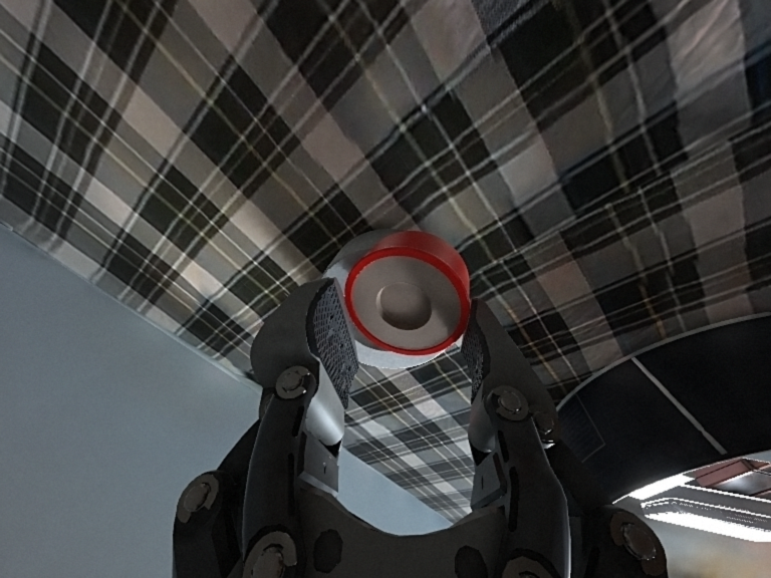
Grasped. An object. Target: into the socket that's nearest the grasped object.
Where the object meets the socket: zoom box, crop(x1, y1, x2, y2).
crop(300, 90, 590, 380)
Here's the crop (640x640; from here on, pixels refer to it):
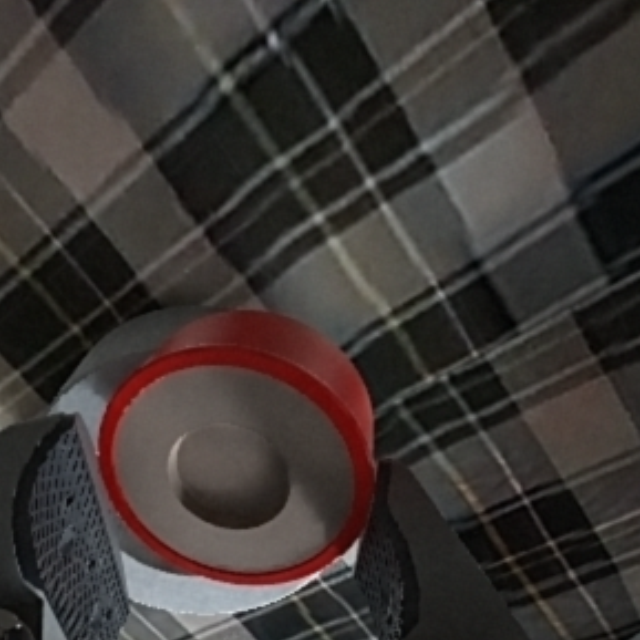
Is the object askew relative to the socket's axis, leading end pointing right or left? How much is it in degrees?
9° right
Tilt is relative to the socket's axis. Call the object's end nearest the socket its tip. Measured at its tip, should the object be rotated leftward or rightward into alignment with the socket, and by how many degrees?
Leftward, 9°
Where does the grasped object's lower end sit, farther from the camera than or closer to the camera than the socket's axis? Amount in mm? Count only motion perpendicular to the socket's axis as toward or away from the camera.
29.1 mm closer
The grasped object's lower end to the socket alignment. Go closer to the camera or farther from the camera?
farther
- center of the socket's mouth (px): (186, 502)
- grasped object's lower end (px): (251, 421)
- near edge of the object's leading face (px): (271, 310)
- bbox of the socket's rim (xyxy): [87, 412, 289, 576]
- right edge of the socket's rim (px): (287, 518)
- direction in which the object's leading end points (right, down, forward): [0.28, -0.48, 0.83]
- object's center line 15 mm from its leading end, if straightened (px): (248, 457)
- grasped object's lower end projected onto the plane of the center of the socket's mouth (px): (251, 412)
